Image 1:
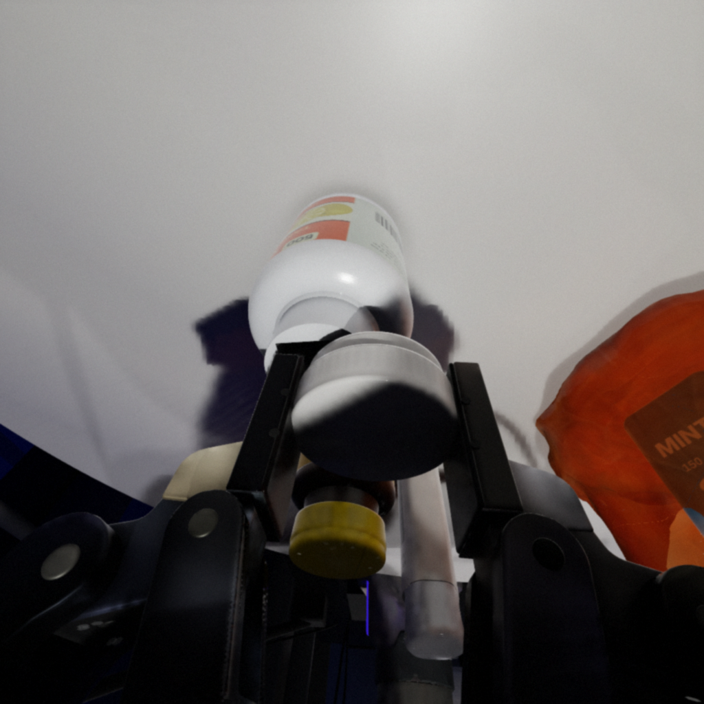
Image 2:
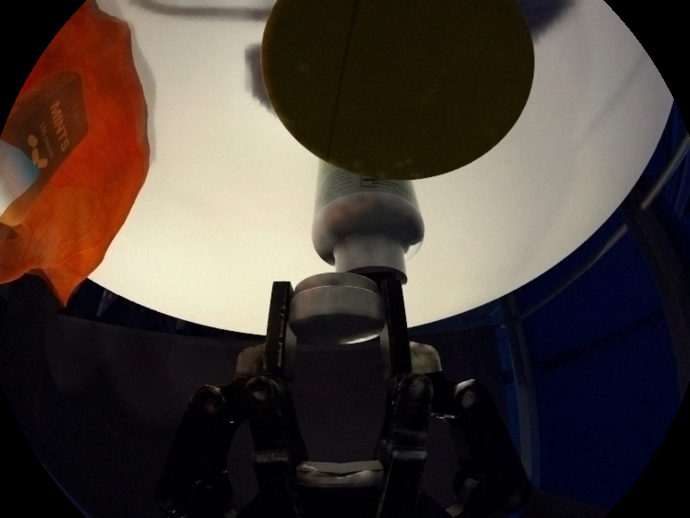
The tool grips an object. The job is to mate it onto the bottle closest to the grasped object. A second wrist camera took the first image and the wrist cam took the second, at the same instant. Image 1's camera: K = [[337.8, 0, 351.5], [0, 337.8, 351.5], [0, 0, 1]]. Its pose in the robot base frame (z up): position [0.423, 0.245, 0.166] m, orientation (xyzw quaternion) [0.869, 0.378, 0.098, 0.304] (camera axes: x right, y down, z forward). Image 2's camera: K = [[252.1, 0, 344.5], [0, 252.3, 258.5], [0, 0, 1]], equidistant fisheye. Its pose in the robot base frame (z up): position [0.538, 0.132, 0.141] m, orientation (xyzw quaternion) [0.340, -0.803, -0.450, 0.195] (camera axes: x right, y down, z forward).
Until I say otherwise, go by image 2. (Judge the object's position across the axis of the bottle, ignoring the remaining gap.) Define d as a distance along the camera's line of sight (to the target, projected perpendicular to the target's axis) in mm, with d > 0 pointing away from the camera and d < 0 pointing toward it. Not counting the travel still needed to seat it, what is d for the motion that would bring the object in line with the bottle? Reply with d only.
0.8
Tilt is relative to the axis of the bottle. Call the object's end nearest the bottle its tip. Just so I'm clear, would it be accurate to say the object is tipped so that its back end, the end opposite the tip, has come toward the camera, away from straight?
Yes
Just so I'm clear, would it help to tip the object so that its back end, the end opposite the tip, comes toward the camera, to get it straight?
No
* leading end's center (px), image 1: (374, 385)
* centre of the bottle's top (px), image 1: (320, 371)
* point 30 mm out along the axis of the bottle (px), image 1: (301, 463)
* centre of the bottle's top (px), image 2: (371, 283)
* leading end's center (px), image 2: (336, 294)
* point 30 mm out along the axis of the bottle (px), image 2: (375, 351)
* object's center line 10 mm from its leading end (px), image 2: (336, 315)
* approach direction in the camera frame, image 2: [-0.01, -0.85, 0.52]
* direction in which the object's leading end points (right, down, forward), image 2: [-0.03, -0.82, 0.57]
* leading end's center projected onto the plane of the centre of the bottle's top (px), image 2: (336, 284)
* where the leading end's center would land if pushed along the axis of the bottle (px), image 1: (374, 373)
